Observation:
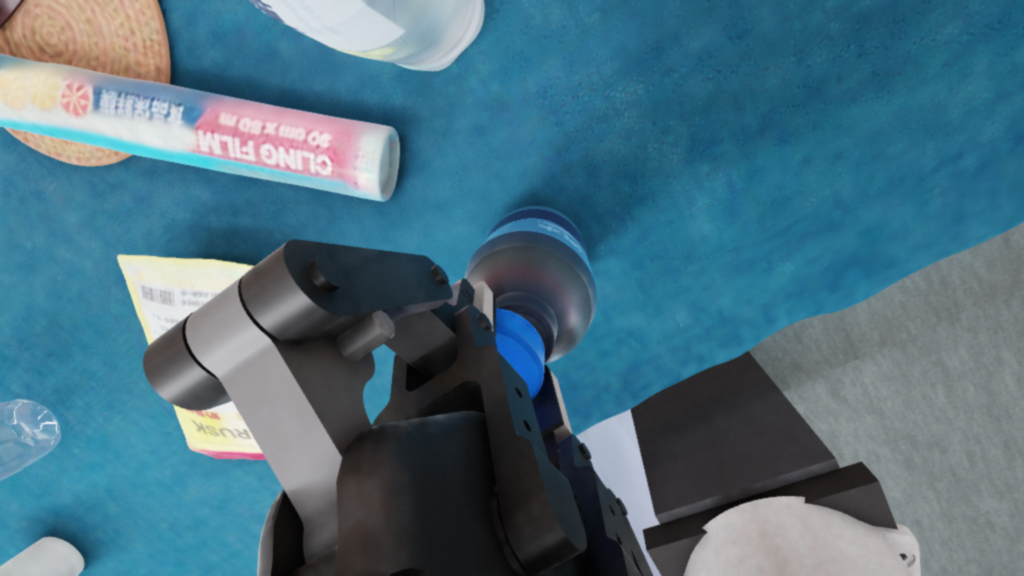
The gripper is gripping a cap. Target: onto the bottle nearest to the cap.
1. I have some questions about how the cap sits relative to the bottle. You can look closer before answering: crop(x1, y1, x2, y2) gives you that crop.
crop(390, 260, 590, 460)
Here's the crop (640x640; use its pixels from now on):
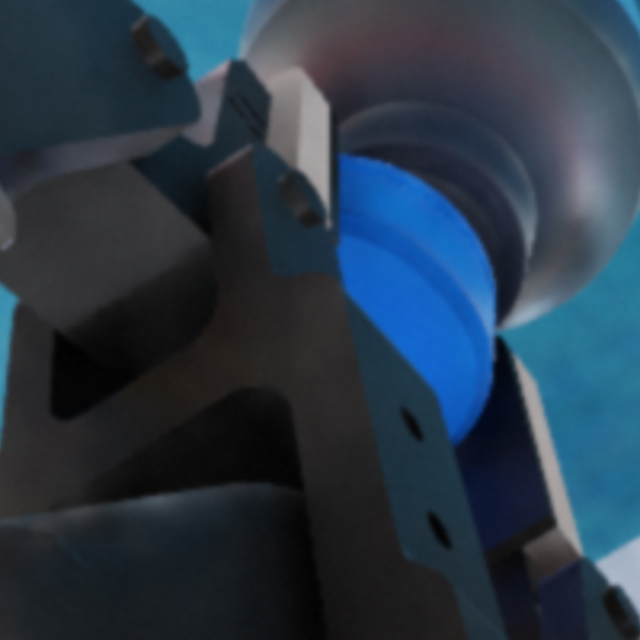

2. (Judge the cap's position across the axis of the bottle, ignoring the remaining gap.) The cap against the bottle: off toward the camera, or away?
away

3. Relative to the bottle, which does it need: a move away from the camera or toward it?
toward

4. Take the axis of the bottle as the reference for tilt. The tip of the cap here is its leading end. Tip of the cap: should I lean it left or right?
Right.

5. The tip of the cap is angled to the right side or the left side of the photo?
It is angled to the left side.

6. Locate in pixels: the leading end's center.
(346, 289)

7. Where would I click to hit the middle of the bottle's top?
(404, 263)

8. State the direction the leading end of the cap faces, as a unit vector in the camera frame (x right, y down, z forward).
[0.05, -0.40, 0.91]

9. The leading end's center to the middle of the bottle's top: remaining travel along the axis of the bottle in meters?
0.0037 m

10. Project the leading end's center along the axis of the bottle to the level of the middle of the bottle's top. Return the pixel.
(351, 273)

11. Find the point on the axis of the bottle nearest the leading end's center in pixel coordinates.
(401, 278)
